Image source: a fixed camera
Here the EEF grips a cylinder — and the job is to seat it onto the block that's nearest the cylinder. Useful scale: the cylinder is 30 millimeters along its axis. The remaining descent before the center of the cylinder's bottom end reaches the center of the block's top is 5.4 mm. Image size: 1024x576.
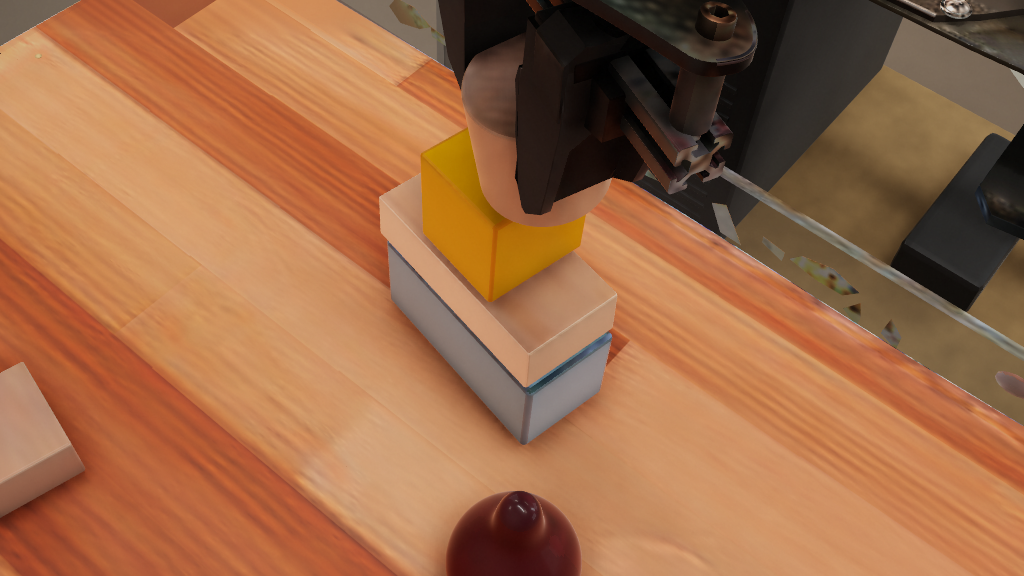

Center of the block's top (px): x=507, y=160
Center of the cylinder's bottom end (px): x=546, y=173
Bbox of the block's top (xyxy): [417, 96, 596, 230]
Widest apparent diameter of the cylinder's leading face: 133 px
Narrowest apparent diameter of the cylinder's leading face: 106 px
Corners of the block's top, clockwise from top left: x=417, y=152, x=517, y=96, x=596, y=168, x=495, y=230
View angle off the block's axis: 42°
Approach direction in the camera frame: [-0.05, 0.58, 0.82]
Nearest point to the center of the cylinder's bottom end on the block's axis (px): x=508, y=144
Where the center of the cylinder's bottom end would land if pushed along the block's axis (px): x=544, y=189

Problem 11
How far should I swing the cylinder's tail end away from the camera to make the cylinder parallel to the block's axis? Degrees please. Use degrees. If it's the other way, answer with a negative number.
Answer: 5

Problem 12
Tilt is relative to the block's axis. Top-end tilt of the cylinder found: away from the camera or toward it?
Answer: The top end is tilted 5° toward the camera.

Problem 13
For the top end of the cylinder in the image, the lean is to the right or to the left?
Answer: left

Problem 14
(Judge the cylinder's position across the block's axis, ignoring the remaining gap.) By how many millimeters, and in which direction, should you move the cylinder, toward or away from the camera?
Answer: 7.6 mm away from the camera
